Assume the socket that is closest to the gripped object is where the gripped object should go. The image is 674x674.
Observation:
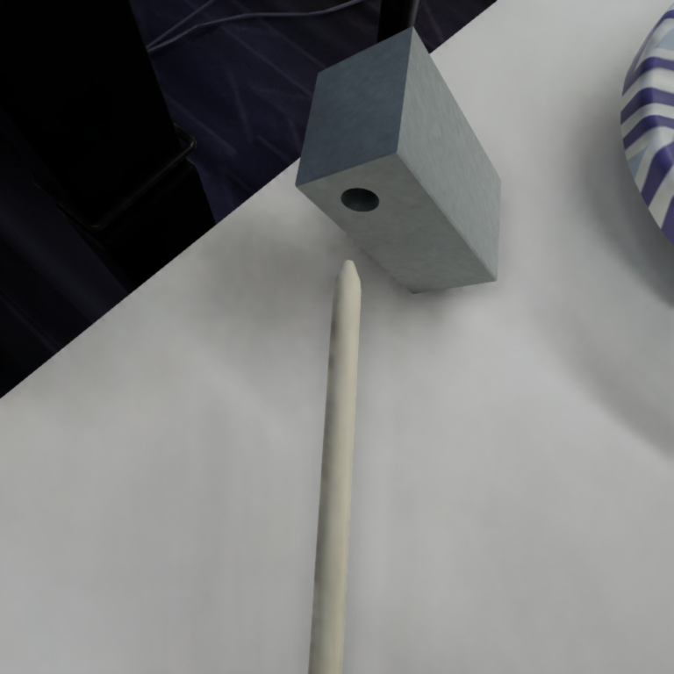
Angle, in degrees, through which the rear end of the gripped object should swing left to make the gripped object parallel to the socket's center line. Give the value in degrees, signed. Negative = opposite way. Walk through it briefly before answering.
Leading end at (348, 261)
50 mm back along its center line: (333, 520)
If it were straight, that would be at (309, 519)
The difference has a component of 25.0 px right
At about 5.71 px/mm, that's 25.0 / 5.71 = 4.4 mm
Its rear end leans asin(4.4 / 50) = 5° that way, so its leading end points left
=> 5

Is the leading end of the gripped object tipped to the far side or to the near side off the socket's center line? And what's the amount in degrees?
Near side, 6°

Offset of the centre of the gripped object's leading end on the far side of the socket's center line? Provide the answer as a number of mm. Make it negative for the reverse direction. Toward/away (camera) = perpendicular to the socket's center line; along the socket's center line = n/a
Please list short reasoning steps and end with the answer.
Leading end at (348, 261), socket at (359, 200)
Gap along the axis ≈ 16.4 mm
Pushed straight in, it lands at (359, 194)
Its miss has a component of 5.2 px to the near side
Scale that way ≈ 2.79 px/mm
Offset = 5.2 / 2.79 = 1.9 mm
=> -1.9

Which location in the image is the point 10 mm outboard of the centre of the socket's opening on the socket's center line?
(353, 239)

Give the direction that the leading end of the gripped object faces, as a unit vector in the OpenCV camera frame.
[0.06, -0.97, 0.24]

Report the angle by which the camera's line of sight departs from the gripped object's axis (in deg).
68°

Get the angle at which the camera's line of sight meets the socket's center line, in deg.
55°

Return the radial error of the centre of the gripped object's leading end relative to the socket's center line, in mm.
1.9 mm
